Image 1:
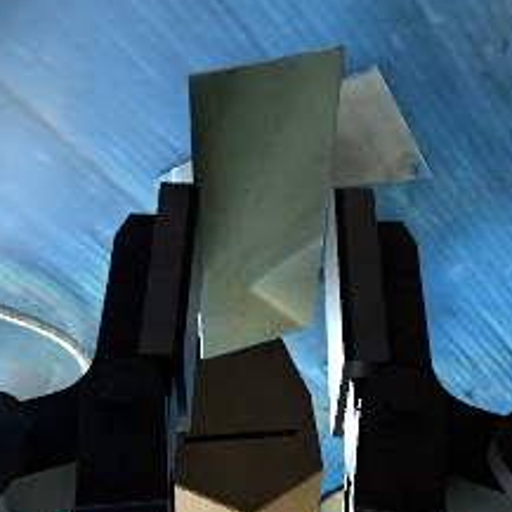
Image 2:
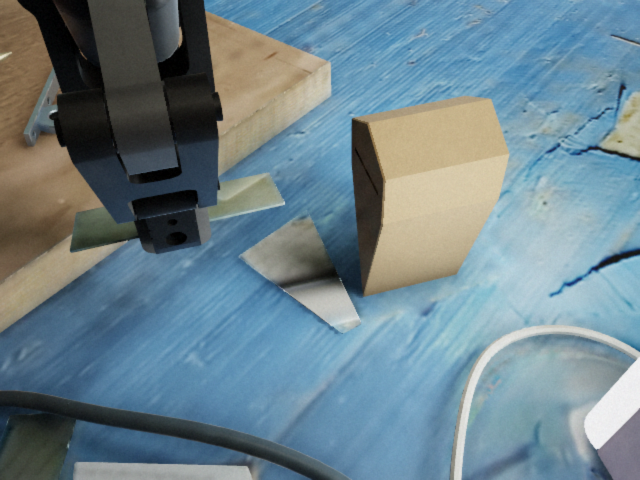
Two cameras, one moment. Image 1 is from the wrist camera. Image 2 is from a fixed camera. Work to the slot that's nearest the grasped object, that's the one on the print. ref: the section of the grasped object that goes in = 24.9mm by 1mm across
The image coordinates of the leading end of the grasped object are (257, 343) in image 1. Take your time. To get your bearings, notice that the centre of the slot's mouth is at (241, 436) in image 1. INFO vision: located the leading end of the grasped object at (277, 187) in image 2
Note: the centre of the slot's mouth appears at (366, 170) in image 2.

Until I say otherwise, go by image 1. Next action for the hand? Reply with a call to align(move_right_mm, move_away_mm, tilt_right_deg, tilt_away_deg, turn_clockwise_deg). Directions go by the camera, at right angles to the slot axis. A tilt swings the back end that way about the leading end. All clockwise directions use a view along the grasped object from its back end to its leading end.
align(-2.6, -2.5, 0, 0, 14)
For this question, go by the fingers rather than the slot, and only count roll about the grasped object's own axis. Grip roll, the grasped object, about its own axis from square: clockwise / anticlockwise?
Anticlockwise
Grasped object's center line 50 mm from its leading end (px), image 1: (264, 160)
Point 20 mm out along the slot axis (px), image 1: (243, 385)
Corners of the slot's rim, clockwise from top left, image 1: (185, 436), (296, 428), (297, 435), (185, 443)
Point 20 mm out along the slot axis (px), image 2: (311, 181)
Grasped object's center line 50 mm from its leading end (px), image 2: (134, 218)
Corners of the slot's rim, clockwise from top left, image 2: (355, 146), (378, 192), (377, 195), (355, 150)
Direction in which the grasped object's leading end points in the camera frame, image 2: [0.96, -0.22, 0.16]
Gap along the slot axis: 31 mm
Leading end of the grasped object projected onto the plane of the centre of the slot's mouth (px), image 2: (363, 169)
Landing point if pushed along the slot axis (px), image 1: (253, 427)
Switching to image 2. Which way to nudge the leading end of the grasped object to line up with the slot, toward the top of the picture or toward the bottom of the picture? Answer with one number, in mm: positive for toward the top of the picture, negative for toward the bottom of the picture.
0
